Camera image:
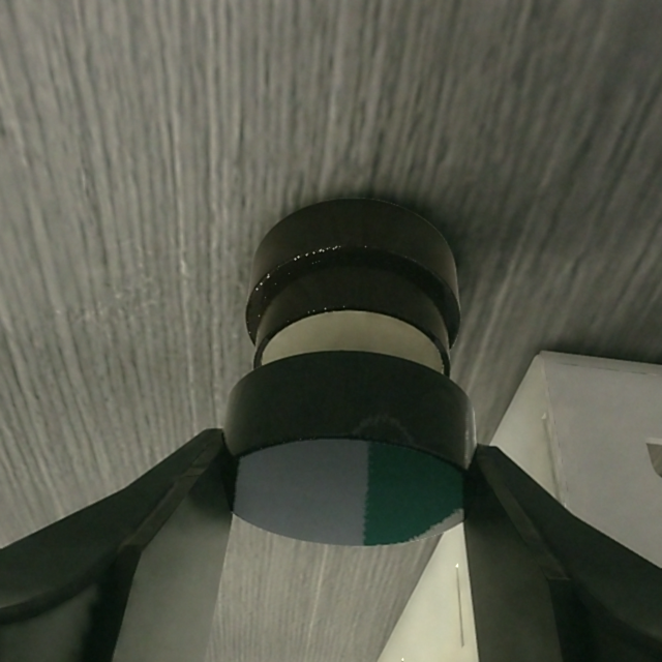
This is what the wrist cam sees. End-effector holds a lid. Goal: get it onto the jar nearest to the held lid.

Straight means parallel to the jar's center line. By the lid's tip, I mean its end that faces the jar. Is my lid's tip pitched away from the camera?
No.
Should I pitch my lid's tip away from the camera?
Yes.
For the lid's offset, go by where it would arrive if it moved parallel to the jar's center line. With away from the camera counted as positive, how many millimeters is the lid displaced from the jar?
-7.0 mm
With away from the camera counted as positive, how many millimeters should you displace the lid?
7.0 mm
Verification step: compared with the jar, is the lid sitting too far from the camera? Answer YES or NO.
NO
